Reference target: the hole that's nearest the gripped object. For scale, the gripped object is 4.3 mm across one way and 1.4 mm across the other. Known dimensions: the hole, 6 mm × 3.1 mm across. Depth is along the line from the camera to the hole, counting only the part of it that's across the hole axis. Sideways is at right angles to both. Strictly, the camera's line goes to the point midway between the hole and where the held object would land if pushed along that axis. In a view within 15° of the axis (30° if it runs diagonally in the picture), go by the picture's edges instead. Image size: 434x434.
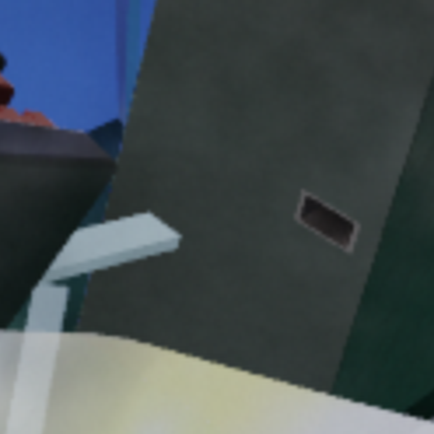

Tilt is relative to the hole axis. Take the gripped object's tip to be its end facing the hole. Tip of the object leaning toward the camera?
No

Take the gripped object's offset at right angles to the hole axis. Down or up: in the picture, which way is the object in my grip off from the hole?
up

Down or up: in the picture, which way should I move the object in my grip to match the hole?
down

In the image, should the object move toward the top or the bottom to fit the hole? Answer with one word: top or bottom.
bottom

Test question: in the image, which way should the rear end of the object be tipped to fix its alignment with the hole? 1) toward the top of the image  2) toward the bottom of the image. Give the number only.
2

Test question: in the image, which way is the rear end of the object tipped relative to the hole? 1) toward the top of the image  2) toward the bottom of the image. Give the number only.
1
